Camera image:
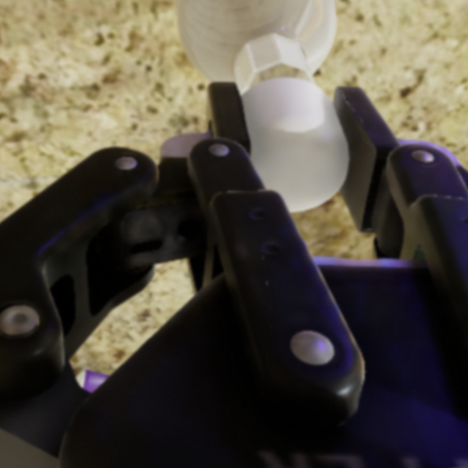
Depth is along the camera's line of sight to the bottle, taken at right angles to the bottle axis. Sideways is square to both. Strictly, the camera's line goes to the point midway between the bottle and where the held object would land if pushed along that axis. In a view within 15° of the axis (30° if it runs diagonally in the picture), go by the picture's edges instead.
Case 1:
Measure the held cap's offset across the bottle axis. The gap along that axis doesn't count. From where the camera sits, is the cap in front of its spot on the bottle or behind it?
in front
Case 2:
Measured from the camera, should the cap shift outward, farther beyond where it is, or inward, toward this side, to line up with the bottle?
Outward
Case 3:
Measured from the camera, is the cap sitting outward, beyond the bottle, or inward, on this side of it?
Inward
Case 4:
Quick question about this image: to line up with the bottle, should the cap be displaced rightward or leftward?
It should be displaced rightward.
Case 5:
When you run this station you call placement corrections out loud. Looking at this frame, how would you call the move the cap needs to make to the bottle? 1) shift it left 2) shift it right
2
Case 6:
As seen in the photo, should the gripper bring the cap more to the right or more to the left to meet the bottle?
It should bring it more to the right.
